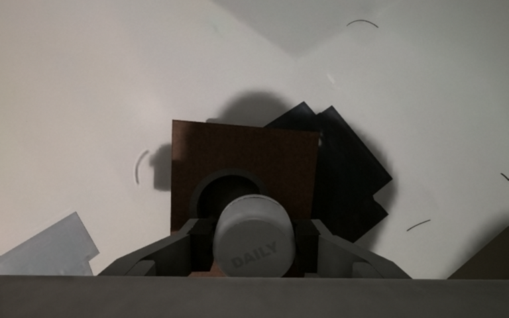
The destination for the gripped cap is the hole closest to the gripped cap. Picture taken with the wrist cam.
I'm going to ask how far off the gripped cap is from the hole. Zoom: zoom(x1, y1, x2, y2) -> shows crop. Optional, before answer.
zoom(140, 120, 310, 290)
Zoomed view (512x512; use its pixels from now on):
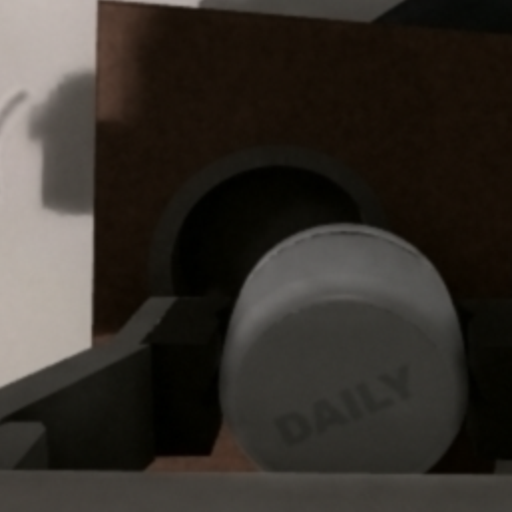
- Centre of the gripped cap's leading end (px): (344, 323)
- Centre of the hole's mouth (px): (276, 264)
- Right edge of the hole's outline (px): (372, 239)
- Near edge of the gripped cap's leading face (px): (323, 224)
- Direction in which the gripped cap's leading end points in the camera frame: [0.01, -0.19, 0.98]
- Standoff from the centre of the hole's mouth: 21.8 mm
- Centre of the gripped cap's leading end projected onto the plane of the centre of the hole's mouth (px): (327, 273)

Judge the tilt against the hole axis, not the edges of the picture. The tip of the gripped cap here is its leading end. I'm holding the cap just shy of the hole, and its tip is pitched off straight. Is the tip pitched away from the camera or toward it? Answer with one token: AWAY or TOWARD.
TOWARD

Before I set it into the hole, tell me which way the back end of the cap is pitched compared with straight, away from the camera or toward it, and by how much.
Away from the camera by 3°

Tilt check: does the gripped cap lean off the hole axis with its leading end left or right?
Right

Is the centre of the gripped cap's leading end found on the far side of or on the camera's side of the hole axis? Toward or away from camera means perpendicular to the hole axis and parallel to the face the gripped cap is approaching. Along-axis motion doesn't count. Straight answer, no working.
Far side

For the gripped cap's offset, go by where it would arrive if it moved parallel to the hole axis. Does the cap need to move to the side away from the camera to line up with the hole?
No
